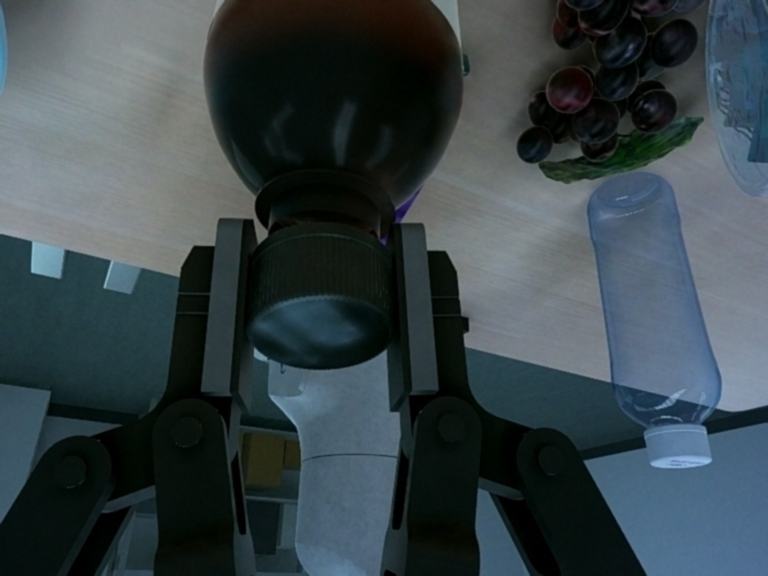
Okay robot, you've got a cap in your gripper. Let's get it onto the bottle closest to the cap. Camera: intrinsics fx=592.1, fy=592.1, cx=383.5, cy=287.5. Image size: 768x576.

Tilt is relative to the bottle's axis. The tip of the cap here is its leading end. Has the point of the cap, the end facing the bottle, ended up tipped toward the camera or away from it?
Away from it

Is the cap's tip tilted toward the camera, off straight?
No.

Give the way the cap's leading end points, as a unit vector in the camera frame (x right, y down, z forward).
[-0.06, -0.82, 0.58]

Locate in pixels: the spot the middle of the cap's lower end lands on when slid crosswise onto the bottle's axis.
[322, 268]

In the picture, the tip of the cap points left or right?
left

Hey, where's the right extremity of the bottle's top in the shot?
[396, 222]

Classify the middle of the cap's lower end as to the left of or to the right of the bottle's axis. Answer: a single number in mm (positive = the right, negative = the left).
0.1

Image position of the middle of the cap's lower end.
[322, 268]

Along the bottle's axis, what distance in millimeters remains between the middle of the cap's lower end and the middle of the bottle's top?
13.5 mm

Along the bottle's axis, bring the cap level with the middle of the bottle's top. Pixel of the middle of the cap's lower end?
[326, 216]

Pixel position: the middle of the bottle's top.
[326, 216]

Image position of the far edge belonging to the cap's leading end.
[320, 307]
